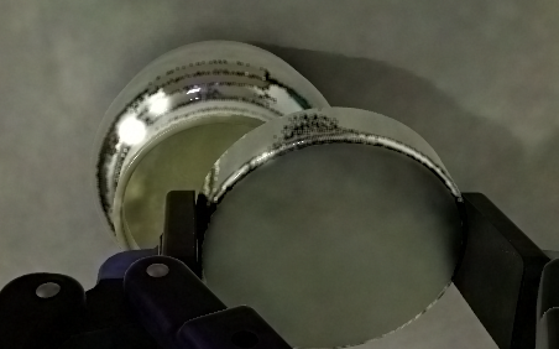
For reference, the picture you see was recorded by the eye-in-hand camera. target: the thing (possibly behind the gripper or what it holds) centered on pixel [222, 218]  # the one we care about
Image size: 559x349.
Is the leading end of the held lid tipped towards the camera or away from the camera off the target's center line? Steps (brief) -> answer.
Leading end at (321, 220)
10 mm back along its center line: (329, 246)
If it were straight, that would be at (329, 241)
The difference has a component of 4.7 px away from the camera
At about 3.67 px/mm, that's 4.7 / 3.67 = 1.3 mm
Its tail end leans asin(1.3 / 10) = 7° that way, so its leading end points towards the camera
Final answer: Towards
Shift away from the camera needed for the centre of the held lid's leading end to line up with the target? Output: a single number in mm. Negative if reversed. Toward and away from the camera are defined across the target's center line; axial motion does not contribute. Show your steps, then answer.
Leading end at (321, 220), target at (222, 218)
Gap along the axis ≈ 19.6 mm
Pushed straight on, it lands at (309, 185)
Its miss has a component of 15.6 px towards the camera
Scale that way ≈ 3.21 px/mm
Offset = 15.6 / 3.21 = 4.9 mm
Final answer: 4.9
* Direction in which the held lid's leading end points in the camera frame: [-0.02, -0.50, 0.87]
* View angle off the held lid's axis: 38°
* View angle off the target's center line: 29°
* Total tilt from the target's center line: 7°
